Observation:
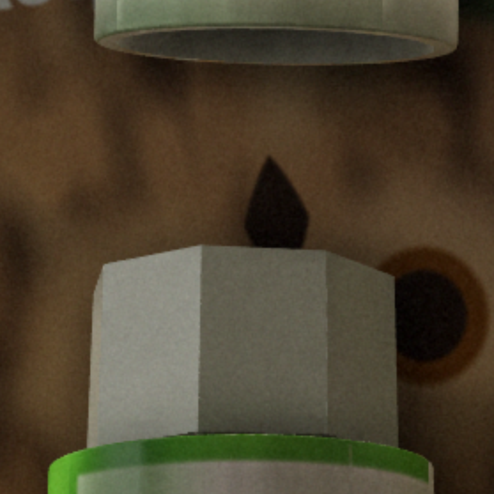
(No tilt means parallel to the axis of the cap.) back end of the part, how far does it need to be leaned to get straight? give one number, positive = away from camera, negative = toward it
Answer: +14.6°
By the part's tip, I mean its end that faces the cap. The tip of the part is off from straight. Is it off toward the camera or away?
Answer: away
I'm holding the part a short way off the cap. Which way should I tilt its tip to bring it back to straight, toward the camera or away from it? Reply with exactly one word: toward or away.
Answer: toward
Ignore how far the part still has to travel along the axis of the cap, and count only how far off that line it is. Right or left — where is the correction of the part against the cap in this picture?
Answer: Right
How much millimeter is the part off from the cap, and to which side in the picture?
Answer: 2.2 mm to the left
